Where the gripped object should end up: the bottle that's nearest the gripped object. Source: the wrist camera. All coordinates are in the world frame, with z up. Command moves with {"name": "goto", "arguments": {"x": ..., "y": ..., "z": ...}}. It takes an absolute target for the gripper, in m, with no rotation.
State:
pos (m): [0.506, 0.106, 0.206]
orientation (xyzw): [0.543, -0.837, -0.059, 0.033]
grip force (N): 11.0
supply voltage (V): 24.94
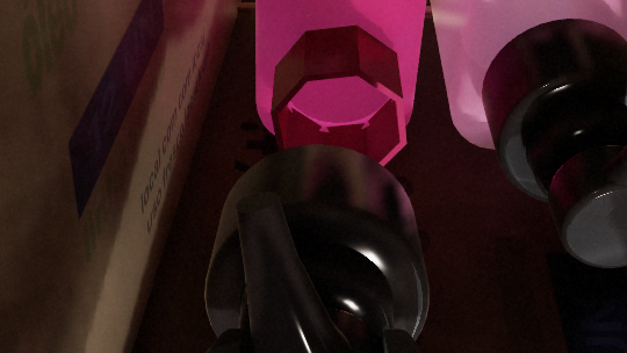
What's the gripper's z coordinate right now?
0.206 m
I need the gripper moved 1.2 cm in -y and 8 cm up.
{"name": "goto", "arguments": {"x": 0.506, "y": 0.094, "z": 0.286}}
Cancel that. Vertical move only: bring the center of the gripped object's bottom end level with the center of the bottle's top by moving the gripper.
{"name": "goto", "arguments": {"x": 0.506, "y": 0.106, "z": 0.173}}
